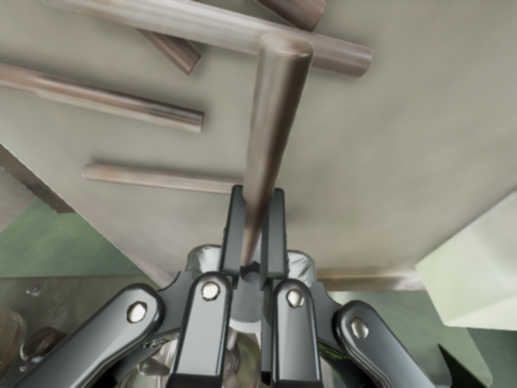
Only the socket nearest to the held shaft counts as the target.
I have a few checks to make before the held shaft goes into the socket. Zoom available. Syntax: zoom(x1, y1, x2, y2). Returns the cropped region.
zoom(190, 200, 290, 300)
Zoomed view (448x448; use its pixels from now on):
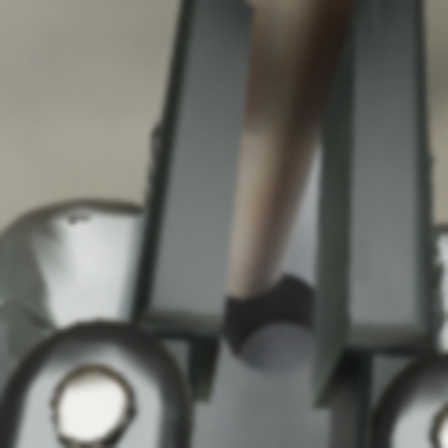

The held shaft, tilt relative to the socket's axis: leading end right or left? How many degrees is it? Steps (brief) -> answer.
Leading end at (243, 260)
50 mm back along its center line: (277, 91)
If it were straight, that would be at (201, 40)
The difference has a component of 65.2 px right
At about 9.04 px/mm, that's 65.2 / 9.04 = 7.2 mm
Its rear end leans asin(7.2 / 50) = 8° that way, so its leading end points left
Final answer: 8° left

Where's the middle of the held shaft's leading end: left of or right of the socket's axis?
left

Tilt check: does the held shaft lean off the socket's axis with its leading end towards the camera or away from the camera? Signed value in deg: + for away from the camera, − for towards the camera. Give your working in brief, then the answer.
Leading end at (243, 260)
50 mm back along its center line: (277, 91)
If it were straight, that would be at (201, 40)
The difference has a component of 57.2 px towards the camera
At about 6.89 px/mm, that's 57.2 / 6.89 = 8.3 mm
Its rear end leans asin(8.3 / 50) = 10° that way, so its leading end points away from the camera
Final answer: 10

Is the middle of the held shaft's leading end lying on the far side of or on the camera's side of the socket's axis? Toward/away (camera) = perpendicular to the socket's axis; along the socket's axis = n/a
far side

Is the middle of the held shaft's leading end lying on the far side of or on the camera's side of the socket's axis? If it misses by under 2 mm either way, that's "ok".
far side

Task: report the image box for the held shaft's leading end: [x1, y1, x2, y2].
[202, 222, 283, 301]

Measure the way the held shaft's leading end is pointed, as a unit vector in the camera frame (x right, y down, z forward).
[-0.13, 0.60, 0.79]

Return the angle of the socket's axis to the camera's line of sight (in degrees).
26

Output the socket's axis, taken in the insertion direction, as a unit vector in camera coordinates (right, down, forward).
[0.05, 0.71, 0.70]

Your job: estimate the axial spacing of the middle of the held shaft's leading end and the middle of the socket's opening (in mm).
10.7

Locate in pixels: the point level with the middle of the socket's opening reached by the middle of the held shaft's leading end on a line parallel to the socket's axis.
(249, 294)
